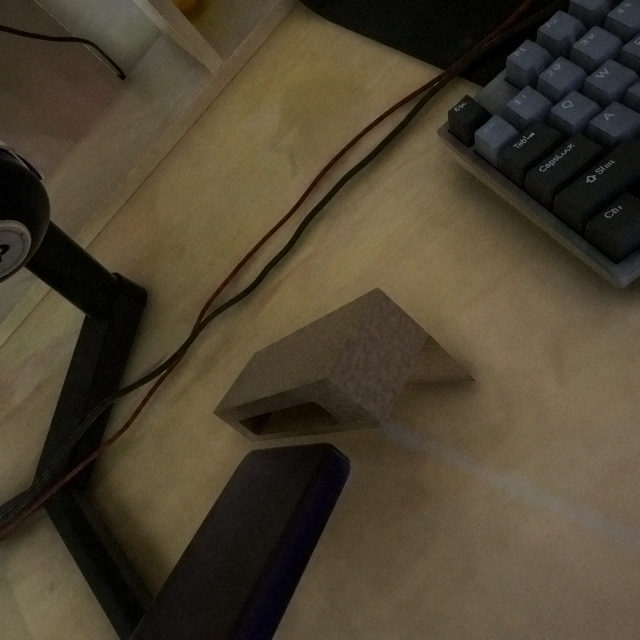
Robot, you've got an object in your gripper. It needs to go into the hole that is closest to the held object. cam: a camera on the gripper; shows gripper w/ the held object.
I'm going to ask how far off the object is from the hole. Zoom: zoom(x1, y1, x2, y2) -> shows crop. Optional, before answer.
zoom(120, 280, 480, 640)
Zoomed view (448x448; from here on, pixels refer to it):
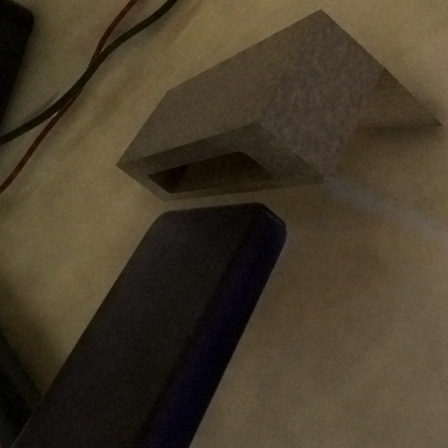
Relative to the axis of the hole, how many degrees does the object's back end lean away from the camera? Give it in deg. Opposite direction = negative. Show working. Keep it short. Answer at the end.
If it were straight, the object would be seen about 75° from end-on
It's seen about 74° from end-on
Its back end leans 75 - 74 = 1° closer to the camera, so its leading end points farther from the camera
So: -1
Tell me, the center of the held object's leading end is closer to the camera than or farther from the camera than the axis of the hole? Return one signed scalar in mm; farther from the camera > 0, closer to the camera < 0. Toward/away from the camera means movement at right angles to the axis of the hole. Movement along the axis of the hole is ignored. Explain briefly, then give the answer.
Leading end at (217, 212), hole at (199, 176)
Gap along the axis ≈ 8.8 mm
Pushed straight in, it lands at (229, 191)
Its miss has a component of 2.7 px closer to the camera
Scale that way ≈ 0.86 px/mm
Offset = 2.7 / 0.86 = 3.1 mm
So: -3.1
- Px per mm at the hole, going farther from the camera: 0.8
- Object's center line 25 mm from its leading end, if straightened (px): (179, 279)
